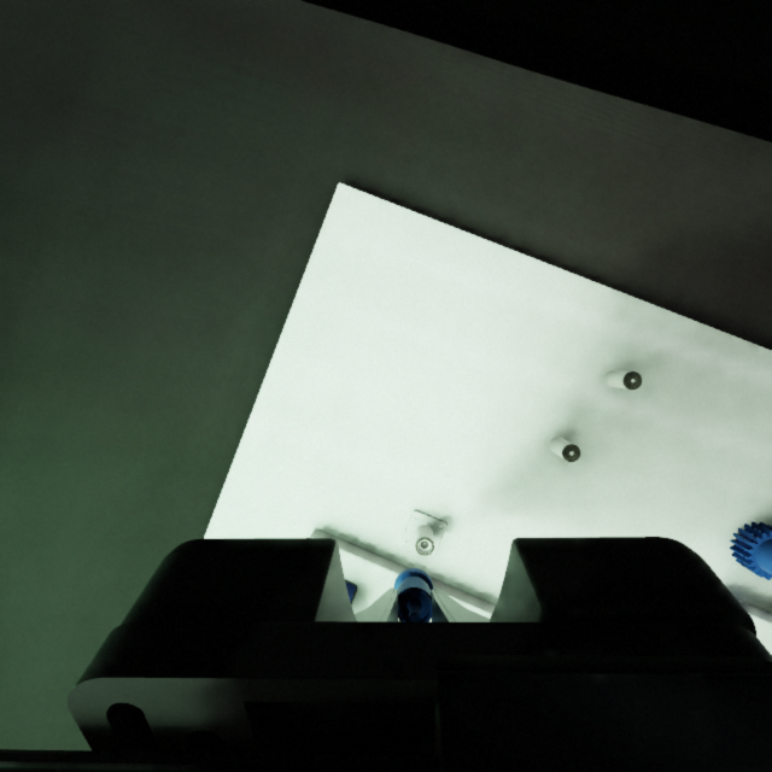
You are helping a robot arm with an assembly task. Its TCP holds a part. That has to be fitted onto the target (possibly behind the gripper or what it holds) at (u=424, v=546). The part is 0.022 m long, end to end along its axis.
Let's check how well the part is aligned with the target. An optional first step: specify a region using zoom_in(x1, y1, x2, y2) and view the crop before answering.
zoom_in(340, 500, 480, 640)
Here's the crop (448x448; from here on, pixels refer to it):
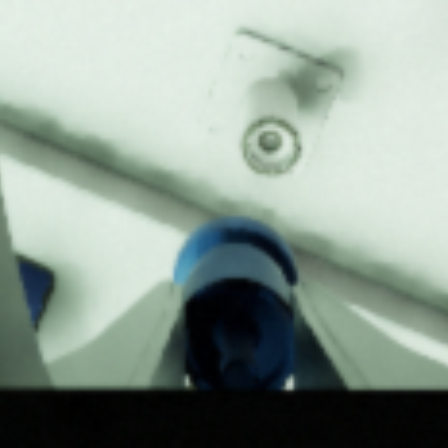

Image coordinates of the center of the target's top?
[270, 148]

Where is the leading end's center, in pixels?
[236, 275]

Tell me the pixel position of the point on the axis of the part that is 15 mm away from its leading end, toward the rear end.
[237, 342]

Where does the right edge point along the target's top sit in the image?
[301, 148]

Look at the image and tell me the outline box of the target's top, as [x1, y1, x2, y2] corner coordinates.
[240, 118, 301, 177]

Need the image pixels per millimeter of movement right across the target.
7.2

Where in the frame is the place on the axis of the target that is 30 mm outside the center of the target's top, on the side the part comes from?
[275, 258]

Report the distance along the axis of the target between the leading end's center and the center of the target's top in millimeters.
33.3 mm

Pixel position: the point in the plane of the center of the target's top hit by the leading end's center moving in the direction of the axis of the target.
[237, 150]

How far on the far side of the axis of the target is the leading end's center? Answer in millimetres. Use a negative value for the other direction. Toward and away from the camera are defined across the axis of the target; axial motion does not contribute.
0.4
